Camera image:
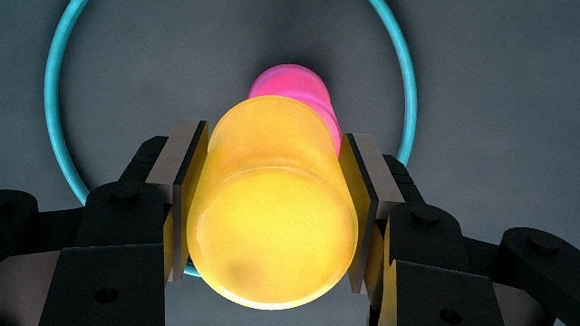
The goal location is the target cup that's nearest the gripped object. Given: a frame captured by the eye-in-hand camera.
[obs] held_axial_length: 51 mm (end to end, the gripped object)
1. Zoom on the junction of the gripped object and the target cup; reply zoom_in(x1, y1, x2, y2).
zoom_in(150, 40, 420, 310)
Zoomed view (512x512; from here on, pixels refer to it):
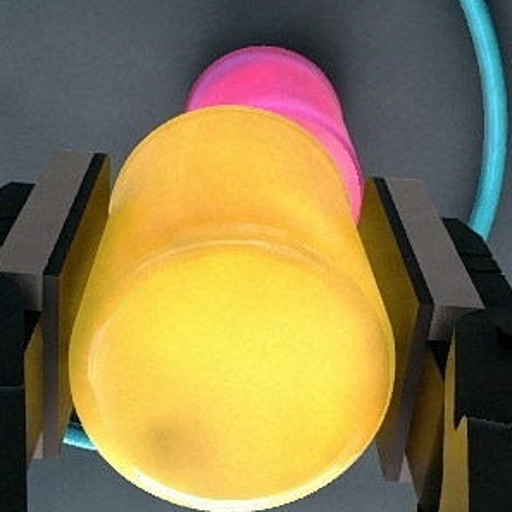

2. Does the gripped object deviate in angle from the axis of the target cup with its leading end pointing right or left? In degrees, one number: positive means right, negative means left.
0

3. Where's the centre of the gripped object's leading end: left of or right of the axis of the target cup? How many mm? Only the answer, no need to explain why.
7.0 mm left

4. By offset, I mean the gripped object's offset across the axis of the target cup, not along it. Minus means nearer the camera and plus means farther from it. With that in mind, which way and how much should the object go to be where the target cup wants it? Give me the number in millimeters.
-3.0 mm

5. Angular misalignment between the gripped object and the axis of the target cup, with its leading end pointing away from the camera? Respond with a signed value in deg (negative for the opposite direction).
0

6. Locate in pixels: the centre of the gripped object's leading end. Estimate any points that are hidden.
(230, 223)

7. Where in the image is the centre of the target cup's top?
(274, 200)

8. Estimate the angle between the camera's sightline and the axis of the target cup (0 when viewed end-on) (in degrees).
17

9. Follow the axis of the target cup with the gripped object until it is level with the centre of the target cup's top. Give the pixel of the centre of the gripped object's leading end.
(230, 221)

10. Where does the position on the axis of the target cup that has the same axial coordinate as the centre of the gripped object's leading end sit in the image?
(274, 201)
